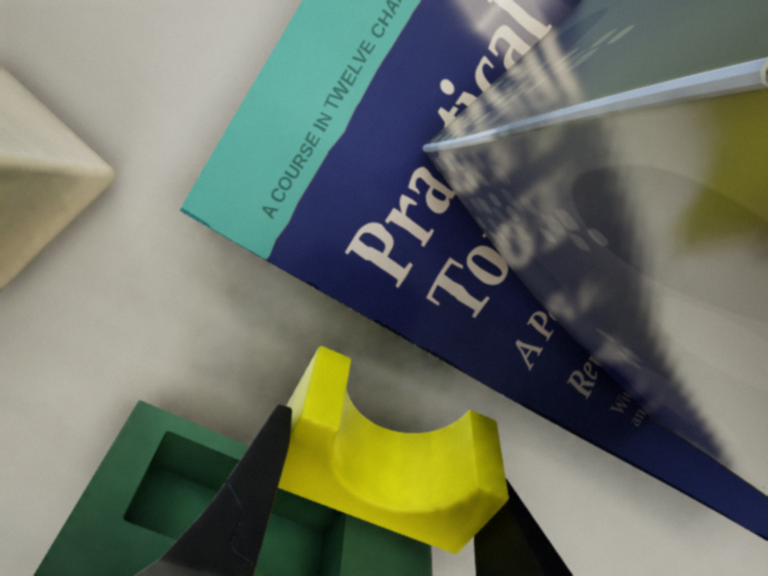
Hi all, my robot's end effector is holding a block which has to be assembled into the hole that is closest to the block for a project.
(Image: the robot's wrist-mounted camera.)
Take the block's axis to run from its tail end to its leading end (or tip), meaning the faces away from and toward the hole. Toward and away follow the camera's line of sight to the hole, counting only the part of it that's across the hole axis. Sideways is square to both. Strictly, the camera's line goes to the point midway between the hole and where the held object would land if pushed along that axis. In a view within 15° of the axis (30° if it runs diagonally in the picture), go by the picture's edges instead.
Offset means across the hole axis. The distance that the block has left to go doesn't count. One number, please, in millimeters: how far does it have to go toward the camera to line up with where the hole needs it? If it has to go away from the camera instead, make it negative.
+19.8 mm

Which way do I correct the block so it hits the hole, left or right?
left

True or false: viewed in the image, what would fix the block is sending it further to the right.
False

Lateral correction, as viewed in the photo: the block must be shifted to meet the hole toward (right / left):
Left

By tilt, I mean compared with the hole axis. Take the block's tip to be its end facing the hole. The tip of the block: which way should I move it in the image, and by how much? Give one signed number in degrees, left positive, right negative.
3°

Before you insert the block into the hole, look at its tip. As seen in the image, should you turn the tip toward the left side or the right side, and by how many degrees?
The left side, 3 degrees

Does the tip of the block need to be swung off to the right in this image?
No.

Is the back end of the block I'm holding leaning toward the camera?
Yes.

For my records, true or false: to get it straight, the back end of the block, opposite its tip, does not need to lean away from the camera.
False

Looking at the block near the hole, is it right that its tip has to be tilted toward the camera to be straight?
Yes
